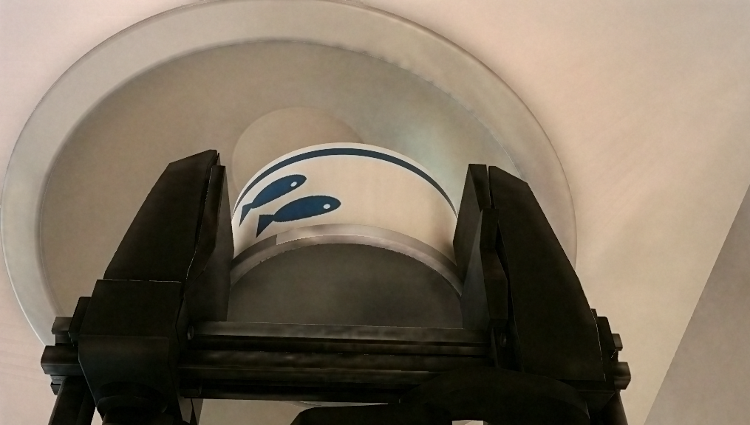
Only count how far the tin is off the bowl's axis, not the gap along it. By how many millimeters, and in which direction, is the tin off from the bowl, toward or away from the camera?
22.4 mm toward the camera
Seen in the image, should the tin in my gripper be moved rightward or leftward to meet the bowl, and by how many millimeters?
Leftward, 13.3 mm
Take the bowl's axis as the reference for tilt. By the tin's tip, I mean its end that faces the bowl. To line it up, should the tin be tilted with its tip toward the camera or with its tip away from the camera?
Tilt it 12.0° with its tip away from the camera.
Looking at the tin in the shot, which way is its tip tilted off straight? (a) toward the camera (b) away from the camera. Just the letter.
a
